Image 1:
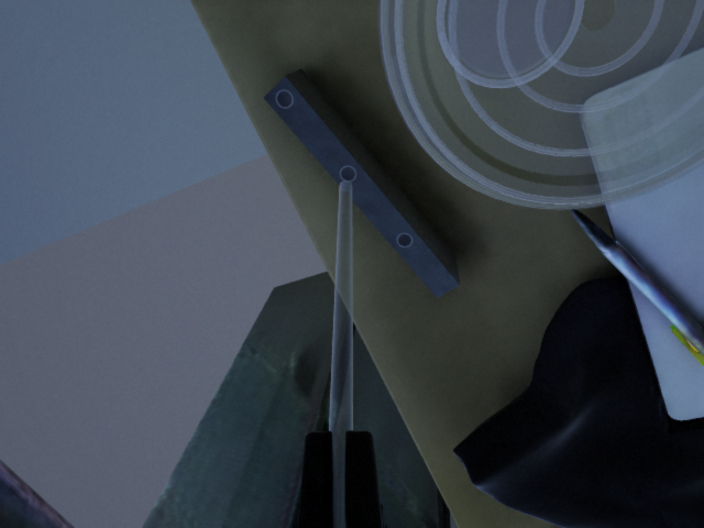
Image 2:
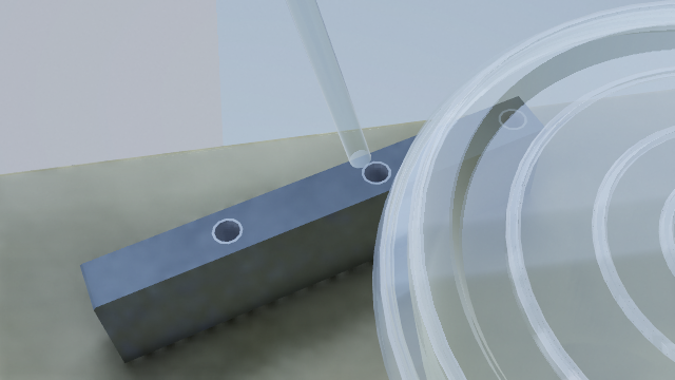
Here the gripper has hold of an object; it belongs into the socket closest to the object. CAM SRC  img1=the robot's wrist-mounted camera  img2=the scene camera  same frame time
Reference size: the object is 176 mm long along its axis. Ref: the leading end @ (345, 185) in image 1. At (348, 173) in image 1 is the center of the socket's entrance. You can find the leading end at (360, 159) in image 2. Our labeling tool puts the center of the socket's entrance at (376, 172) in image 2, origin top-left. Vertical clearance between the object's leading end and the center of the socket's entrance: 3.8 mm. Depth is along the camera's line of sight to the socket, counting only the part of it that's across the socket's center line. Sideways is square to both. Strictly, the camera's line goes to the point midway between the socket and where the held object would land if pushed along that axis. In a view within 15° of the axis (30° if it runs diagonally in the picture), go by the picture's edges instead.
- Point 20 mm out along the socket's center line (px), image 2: (376, 123)

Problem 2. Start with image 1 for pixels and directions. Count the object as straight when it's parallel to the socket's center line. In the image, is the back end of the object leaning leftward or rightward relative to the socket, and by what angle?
Rightward, 11°

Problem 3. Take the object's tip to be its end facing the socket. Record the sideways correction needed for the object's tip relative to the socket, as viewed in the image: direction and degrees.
Right, 11°
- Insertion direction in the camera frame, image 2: [0.04, 0.61, 0.79]
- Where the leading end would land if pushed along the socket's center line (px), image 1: (346, 183)

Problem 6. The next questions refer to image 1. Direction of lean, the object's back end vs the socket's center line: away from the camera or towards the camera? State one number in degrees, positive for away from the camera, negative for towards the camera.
6
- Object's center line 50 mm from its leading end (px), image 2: (312, 30)
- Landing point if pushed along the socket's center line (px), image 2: (360, 167)
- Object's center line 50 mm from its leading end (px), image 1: (344, 250)
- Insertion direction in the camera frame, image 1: [0.13, -0.48, 0.87]
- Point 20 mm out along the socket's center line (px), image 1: (341, 188)

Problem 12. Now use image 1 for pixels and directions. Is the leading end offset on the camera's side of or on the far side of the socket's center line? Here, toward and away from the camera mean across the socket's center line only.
Far side

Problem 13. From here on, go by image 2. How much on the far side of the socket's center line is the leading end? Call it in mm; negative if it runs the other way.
2
